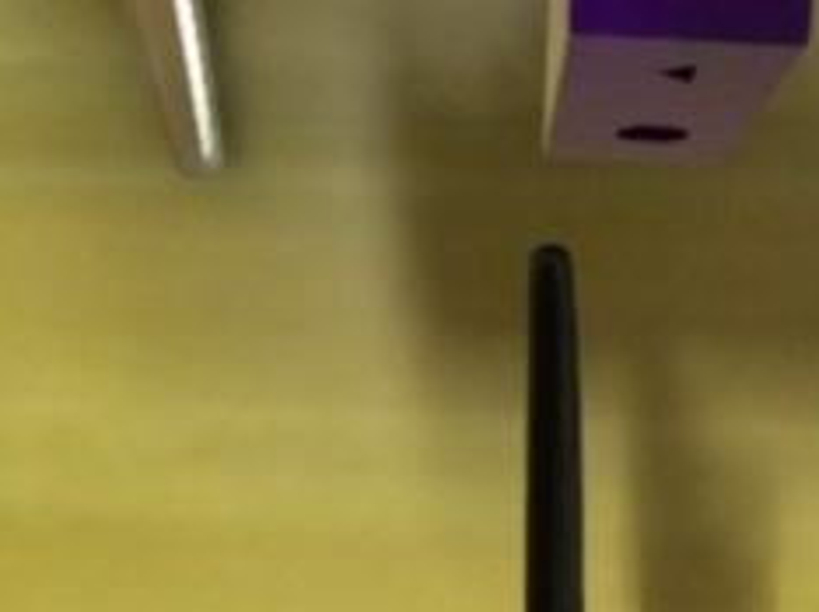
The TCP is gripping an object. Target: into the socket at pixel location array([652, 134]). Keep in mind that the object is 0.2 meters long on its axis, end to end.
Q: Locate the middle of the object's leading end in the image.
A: [550, 244]
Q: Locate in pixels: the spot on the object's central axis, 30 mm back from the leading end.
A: [554, 537]
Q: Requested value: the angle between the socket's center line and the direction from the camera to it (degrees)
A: 72.3 degrees
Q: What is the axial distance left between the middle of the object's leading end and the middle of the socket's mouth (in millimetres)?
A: 11.1 mm
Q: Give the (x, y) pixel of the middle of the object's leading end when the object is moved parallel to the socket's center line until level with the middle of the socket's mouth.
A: [555, 130]
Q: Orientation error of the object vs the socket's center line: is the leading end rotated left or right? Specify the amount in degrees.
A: Left, 3.4 degrees
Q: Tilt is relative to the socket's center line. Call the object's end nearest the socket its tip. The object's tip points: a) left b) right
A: a
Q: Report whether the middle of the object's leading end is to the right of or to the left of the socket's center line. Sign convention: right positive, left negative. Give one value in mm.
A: -9.8
